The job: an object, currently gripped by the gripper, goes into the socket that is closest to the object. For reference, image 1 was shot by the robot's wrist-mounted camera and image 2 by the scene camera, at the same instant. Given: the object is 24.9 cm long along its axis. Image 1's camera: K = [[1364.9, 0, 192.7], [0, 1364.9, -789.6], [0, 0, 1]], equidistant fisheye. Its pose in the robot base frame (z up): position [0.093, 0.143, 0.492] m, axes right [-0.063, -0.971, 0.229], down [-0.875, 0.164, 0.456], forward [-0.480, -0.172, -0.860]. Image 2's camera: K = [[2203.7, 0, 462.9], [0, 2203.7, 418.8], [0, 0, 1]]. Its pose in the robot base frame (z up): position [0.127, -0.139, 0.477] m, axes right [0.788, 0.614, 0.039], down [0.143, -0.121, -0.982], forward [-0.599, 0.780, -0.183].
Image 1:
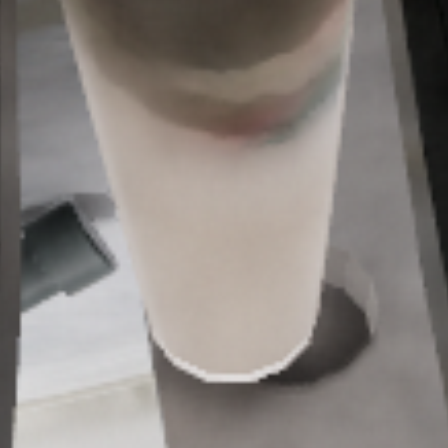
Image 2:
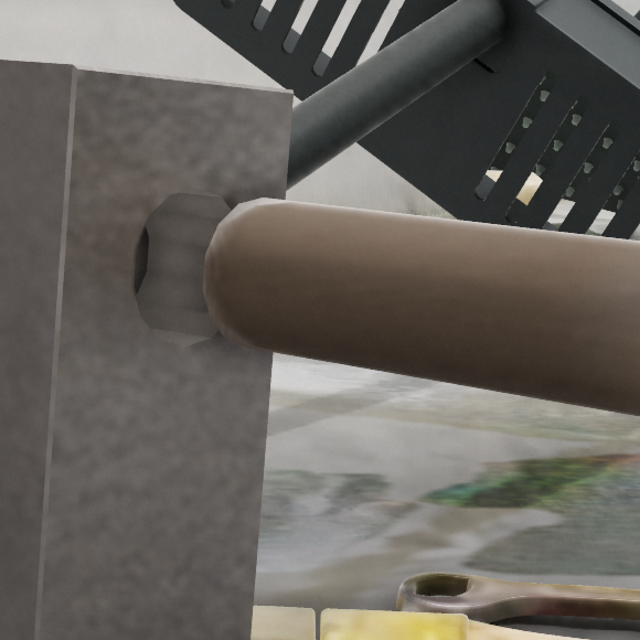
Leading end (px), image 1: (233, 309)
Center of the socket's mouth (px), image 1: (291, 310)
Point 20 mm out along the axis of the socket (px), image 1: (290, 278)
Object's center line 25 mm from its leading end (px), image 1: (224, 267)
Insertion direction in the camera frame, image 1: [0.06, 0.87, 0.48]
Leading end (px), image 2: (255, 273)
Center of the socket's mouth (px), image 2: (190, 267)
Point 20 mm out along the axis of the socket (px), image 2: (277, 280)
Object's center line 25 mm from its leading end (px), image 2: (366, 288)
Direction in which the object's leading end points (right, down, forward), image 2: [-0.79, -0.14, 0.59]
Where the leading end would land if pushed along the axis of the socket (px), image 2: (227, 269)
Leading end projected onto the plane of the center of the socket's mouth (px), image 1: (234, 319)
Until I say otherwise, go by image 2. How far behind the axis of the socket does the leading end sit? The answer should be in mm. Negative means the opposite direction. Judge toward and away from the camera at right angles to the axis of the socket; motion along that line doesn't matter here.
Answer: 8.9
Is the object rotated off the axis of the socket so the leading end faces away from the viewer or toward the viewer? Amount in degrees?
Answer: 0°
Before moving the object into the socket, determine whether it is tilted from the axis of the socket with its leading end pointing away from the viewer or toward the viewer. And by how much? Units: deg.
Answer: 0°
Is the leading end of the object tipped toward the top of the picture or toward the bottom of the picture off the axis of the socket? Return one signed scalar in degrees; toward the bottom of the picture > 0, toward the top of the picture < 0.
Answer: 0
